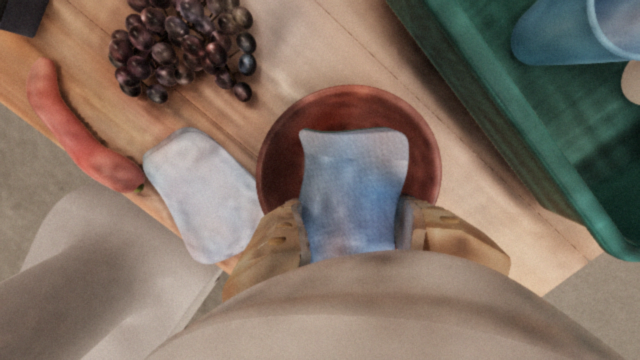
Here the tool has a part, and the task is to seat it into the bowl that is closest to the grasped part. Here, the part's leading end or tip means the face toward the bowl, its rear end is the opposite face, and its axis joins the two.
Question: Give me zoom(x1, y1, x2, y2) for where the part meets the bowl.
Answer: zoom(210, 30, 540, 360)
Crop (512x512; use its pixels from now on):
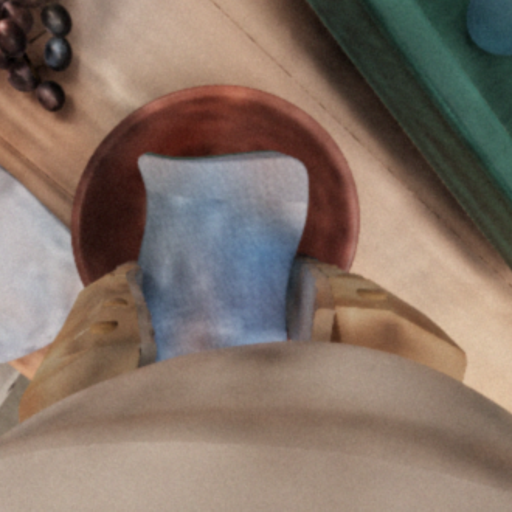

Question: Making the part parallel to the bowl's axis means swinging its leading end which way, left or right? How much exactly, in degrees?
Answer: Left, 1°

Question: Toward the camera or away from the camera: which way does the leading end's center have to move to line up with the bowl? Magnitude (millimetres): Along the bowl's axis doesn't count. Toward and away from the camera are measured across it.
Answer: Toward, 14.9 mm

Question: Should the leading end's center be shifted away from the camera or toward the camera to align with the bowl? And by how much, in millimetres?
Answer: Toward, 14.9 mm
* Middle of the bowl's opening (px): (209, 237)
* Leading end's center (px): (214, 270)
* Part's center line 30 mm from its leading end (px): (215, 297)
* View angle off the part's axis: 23°
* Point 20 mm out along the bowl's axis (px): (210, 247)
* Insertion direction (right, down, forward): [0.08, -0.24, 0.97]
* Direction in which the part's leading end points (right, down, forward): [0.09, -0.29, 0.95]

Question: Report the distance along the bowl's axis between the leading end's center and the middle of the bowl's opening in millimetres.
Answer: Unclear when looking along the axis: about 0 to 17 mm. A side view would help.
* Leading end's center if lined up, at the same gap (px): (210, 242)
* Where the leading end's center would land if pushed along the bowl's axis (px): (213, 264)
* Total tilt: 3°
